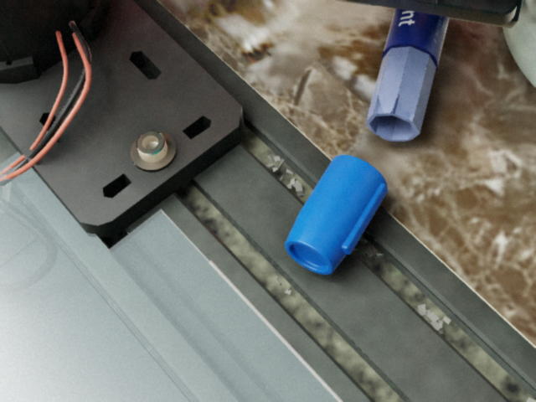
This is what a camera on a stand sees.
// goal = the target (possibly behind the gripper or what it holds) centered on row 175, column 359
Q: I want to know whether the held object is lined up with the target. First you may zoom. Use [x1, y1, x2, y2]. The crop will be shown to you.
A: [246, 0, 536, 290]
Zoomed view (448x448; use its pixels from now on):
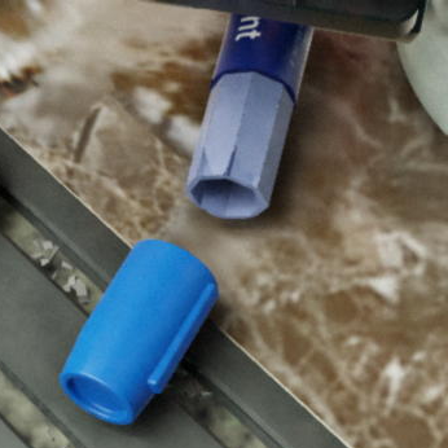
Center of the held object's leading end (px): (226, 198)
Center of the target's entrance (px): (175, 270)
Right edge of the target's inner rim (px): (214, 294)
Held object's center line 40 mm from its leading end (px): (264, 52)
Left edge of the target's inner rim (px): (137, 247)
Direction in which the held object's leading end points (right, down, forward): [-0.28, 0.87, -0.41]
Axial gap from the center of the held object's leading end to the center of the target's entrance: 20 mm
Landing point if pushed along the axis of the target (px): (183, 267)
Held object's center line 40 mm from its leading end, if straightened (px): (304, 70)
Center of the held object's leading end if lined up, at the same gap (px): (217, 202)
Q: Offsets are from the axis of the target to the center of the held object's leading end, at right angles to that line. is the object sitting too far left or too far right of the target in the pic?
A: too far right
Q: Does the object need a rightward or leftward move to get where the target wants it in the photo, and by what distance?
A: Leftward, 1 mm
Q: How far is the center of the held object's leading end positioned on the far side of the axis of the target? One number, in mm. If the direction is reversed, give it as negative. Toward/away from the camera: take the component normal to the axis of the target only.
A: -3
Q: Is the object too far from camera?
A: No
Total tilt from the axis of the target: 14.5°
